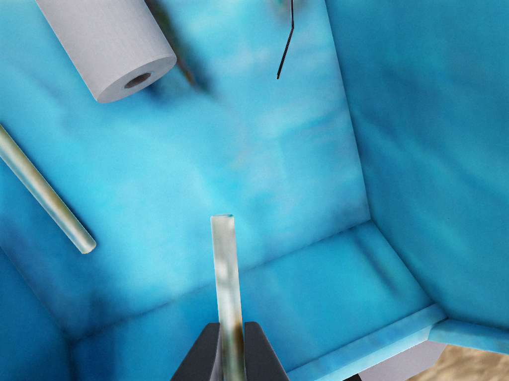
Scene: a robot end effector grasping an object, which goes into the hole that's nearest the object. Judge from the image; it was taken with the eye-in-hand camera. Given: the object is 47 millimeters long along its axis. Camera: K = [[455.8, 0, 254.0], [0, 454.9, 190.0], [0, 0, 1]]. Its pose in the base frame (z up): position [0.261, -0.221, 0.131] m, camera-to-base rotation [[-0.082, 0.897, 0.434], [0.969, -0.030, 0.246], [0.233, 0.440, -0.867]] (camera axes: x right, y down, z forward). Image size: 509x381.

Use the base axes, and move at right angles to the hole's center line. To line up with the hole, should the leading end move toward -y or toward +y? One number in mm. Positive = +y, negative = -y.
-1.3

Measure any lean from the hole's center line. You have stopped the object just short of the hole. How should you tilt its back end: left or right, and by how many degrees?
Right, 26°

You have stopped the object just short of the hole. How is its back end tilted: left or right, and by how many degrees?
Left, 26°

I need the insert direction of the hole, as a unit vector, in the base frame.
[-0.78, -0.48, -0.41]

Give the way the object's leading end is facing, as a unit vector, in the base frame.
[-0.92, -0.06, -0.38]

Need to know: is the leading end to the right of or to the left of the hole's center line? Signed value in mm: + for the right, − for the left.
0.8

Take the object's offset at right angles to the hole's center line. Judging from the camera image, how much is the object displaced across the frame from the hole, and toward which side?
0.8 mm toward the right

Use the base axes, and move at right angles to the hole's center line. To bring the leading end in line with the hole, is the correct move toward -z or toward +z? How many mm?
+z, 4.5 mm

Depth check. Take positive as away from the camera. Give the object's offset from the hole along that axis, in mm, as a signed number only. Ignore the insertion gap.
+4.9

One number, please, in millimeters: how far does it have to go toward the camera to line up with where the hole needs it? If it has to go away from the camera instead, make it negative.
+4.9 mm

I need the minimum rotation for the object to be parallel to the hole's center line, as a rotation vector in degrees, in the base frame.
[-9, -5, 23]
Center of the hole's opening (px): [137, 80]
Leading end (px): [221, 214]
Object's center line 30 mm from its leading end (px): [232, 345]
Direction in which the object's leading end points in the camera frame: [-0.08, -0.99, -0.08]
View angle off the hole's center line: 77°
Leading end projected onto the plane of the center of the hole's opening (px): [143, 83]
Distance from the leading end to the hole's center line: 5.0 mm
